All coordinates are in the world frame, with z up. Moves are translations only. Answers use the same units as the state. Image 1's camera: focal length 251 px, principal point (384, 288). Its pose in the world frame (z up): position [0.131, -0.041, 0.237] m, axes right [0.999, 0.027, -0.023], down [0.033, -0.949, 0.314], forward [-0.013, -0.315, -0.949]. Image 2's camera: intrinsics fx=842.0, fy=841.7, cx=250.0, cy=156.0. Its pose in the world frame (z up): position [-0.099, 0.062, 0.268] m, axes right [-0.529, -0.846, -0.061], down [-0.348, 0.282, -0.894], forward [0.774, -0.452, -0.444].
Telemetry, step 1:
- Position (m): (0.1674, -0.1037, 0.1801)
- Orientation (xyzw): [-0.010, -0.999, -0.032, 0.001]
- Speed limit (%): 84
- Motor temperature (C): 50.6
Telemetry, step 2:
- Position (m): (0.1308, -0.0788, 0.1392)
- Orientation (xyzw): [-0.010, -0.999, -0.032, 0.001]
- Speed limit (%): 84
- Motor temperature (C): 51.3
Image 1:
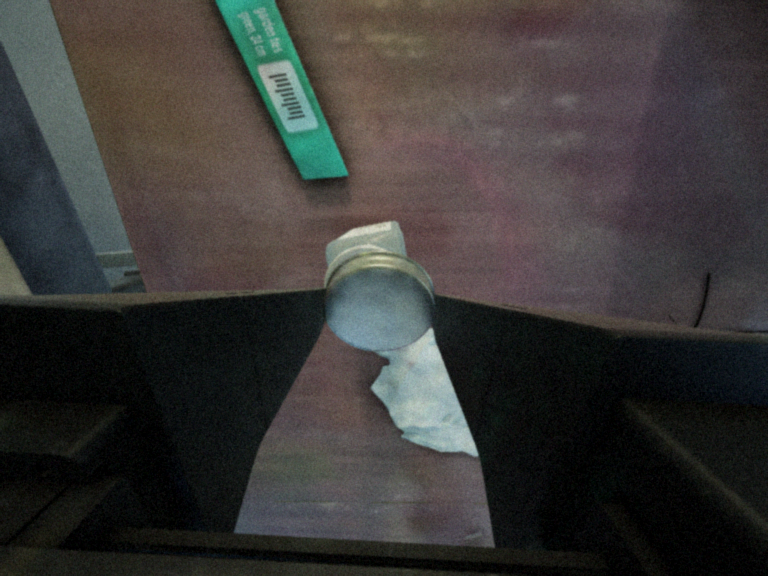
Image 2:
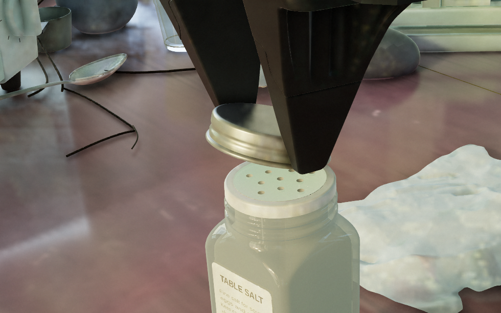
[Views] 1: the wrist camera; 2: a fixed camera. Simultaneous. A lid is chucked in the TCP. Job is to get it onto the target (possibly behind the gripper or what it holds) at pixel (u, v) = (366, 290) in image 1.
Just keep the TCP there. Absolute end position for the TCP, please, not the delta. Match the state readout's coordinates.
(0.1308, -0.0788, 0.1392)

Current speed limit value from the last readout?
84%

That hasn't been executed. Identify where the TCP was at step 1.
(0.1674, -0.1037, 0.1801)
